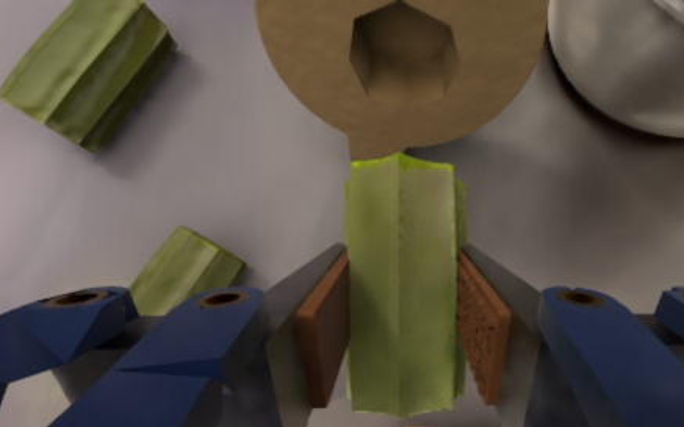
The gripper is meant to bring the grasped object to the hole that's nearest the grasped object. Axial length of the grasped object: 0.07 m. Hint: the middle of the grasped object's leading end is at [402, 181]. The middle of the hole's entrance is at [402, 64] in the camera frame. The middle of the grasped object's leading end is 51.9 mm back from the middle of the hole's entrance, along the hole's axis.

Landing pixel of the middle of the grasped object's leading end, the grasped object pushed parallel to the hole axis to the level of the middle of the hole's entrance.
[405, 33]
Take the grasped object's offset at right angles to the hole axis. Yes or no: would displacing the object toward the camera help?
No
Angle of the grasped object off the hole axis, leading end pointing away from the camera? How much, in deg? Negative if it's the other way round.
-6
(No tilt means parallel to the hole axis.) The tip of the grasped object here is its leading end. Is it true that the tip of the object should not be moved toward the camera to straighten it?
Yes
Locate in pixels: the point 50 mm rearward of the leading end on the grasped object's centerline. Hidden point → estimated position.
[402, 336]
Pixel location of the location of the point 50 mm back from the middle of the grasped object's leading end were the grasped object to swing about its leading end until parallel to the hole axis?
[399, 337]
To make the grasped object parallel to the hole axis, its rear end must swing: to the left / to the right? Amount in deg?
left, 1°
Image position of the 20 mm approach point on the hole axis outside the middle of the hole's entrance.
[402, 114]
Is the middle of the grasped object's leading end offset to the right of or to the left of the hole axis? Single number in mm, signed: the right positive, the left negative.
0.5
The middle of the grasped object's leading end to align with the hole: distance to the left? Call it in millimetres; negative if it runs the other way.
0.5
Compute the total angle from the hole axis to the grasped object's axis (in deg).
6°
